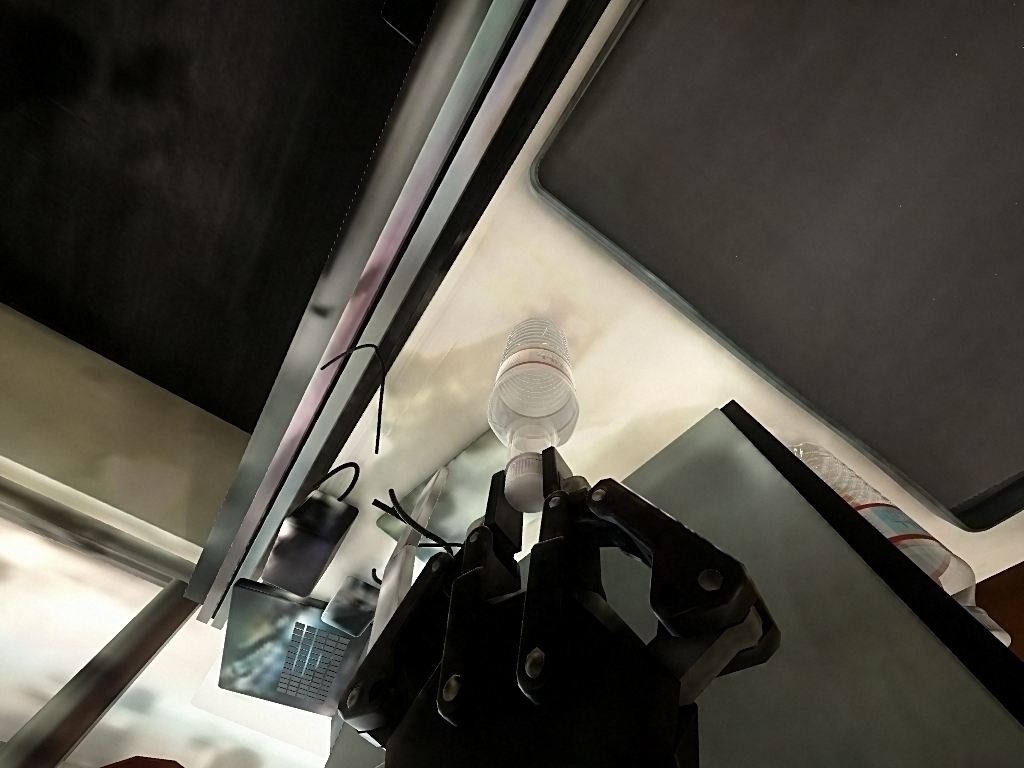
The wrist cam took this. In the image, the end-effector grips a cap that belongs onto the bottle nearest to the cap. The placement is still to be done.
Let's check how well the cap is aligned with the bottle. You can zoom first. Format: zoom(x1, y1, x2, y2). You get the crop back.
zoom(450, 420, 560, 530)
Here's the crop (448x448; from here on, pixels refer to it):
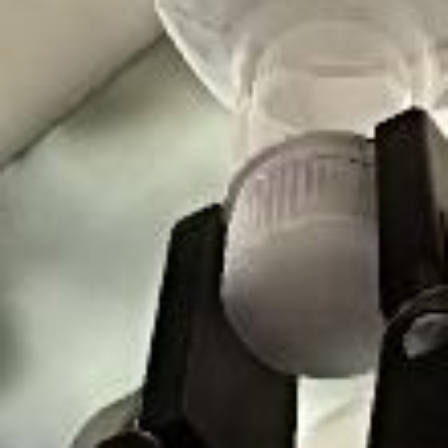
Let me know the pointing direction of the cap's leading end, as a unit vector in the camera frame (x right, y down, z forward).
[0.05, -0.43, 0.90]
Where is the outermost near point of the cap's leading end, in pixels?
(332, 127)
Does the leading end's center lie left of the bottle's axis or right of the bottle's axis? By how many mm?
0.3 mm right
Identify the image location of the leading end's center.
(328, 214)
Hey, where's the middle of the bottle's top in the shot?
(329, 142)
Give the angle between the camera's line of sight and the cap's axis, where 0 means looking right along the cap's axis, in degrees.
39
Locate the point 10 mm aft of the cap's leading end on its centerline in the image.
(327, 267)
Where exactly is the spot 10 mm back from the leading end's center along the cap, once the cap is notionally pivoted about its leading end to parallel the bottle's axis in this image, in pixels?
(325, 267)
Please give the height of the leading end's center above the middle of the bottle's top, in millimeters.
10.4
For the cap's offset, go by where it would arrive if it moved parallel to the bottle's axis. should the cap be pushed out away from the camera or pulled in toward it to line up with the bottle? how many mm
pulled in toward the camera, 3.7 mm
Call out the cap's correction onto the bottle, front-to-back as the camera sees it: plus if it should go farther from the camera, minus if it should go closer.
-3.7 mm
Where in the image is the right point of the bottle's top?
(413, 147)
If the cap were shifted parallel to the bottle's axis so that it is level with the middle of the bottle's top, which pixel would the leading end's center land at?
(330, 165)
